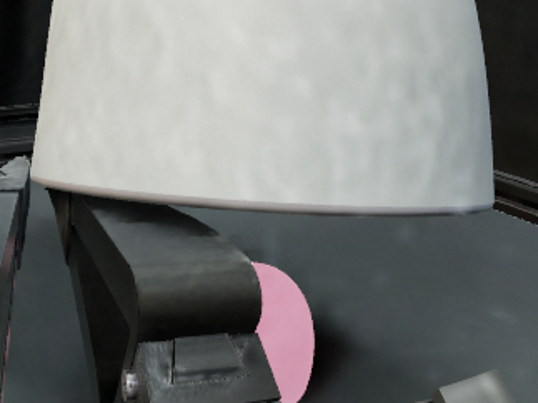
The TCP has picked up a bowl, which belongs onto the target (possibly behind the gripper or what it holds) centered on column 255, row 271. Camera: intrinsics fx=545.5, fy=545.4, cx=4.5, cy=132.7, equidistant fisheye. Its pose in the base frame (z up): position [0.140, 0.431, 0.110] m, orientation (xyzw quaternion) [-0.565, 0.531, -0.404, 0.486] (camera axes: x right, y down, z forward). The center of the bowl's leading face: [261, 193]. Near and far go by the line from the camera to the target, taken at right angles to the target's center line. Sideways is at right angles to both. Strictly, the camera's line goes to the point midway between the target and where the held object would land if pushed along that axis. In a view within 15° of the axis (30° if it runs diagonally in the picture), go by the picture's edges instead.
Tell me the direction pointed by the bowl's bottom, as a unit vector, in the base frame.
[-0.24, 0.09, -0.97]
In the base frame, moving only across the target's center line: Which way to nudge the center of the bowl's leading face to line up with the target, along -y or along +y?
-y
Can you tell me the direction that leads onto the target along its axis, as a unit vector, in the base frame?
[0.00, 0.00, -1.00]
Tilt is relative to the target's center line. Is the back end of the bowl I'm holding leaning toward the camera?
No.
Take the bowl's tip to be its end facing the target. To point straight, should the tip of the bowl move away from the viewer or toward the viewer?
away
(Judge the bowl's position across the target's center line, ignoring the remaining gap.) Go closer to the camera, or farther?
Farther.
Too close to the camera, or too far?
Too close.
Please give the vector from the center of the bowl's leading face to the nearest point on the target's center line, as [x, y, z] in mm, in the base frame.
[2.2, -1.2, 0.0]
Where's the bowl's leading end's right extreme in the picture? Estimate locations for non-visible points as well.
[476, 203]
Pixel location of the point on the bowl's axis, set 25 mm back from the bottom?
[265, 99]
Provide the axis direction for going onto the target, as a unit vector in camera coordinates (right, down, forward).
[0.06, 0.98, 0.20]
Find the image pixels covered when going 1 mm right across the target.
3.4
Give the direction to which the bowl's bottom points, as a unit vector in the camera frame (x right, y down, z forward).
[-0.06, 1.00, -0.03]
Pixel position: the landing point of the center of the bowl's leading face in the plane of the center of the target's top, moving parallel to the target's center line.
[253, 275]
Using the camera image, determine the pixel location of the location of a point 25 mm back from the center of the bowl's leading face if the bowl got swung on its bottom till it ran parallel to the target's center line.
[265, 100]
